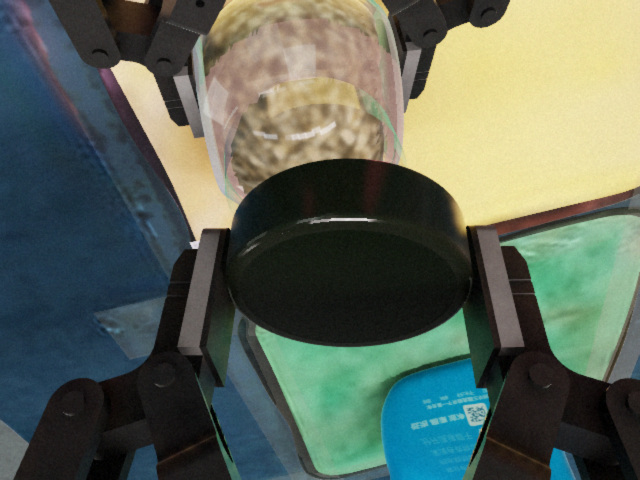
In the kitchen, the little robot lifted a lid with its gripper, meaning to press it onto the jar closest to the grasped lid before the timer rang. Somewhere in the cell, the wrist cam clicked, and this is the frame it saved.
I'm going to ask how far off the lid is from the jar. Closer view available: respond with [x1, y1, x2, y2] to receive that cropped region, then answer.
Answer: [160, 90, 540, 470]
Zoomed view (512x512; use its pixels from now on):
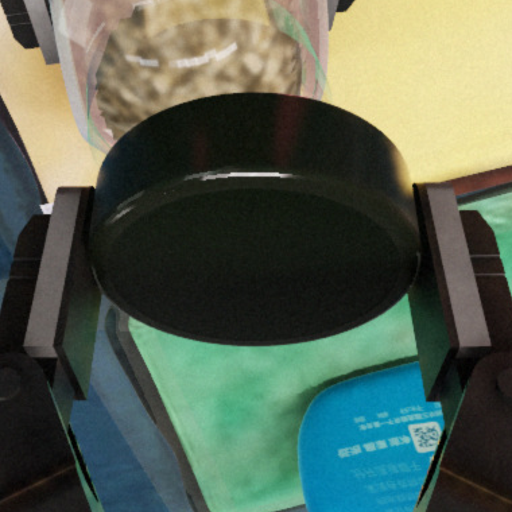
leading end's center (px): x=252, y=201
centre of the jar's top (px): x=206, y=105
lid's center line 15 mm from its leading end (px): x=252, y=262
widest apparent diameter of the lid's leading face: 314 px
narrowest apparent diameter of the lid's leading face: 190 px
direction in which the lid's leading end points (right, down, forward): [0.03, -0.80, 0.60]
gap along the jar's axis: 40.6 mm
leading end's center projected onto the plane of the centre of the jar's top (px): x=222, y=95
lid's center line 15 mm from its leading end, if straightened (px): x=266, y=252
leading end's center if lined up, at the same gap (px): x=232, y=212
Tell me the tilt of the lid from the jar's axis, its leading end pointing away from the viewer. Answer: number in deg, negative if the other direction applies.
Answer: -10
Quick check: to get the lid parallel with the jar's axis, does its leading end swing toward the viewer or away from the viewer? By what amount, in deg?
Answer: away, 10°
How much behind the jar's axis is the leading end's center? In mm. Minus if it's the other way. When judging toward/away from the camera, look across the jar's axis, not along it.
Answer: -1.7
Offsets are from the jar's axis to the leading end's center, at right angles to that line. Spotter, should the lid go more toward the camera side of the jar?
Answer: No
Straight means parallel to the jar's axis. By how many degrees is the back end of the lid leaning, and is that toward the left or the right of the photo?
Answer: 12°, toward the left.
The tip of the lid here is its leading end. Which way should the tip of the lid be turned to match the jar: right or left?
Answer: Left
